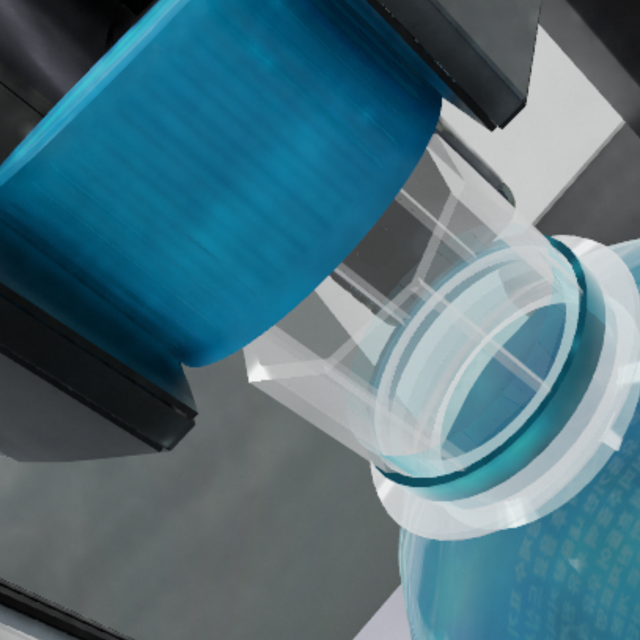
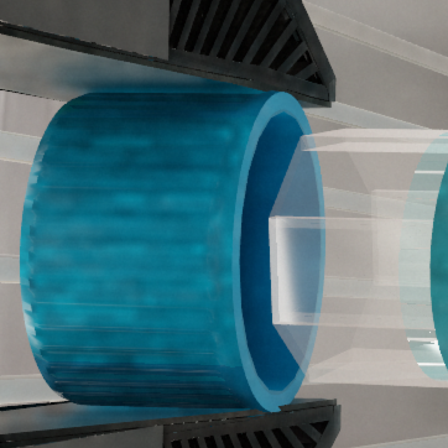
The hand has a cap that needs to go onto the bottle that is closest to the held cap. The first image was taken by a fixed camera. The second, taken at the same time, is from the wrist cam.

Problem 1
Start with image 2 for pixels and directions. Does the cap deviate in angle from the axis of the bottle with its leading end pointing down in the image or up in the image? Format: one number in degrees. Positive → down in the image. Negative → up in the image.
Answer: -1
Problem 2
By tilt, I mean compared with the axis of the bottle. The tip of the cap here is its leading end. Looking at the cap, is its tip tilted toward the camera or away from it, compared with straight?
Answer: away
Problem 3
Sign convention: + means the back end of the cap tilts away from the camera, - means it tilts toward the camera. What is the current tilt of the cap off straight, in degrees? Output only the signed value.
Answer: -11
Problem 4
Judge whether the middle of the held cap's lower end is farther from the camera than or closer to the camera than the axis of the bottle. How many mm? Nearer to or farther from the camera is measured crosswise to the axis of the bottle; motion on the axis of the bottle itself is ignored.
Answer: closer, 3.5 mm
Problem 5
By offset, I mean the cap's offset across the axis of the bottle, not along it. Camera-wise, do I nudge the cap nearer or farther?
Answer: farther
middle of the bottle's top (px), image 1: (345, 252)
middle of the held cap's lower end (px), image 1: (311, 218)
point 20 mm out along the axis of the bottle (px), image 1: (157, 100)
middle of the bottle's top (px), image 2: (327, 253)
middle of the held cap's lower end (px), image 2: (284, 252)
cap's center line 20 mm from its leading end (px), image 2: (81, 249)
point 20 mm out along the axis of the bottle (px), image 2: (145, 248)
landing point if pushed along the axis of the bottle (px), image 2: (311, 252)
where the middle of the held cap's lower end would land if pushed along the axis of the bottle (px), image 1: (334, 237)
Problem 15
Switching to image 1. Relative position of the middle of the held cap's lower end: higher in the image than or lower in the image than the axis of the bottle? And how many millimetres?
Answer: higher, 0.4 mm
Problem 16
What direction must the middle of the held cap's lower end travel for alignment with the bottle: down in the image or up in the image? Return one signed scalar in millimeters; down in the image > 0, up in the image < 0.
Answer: 0.4
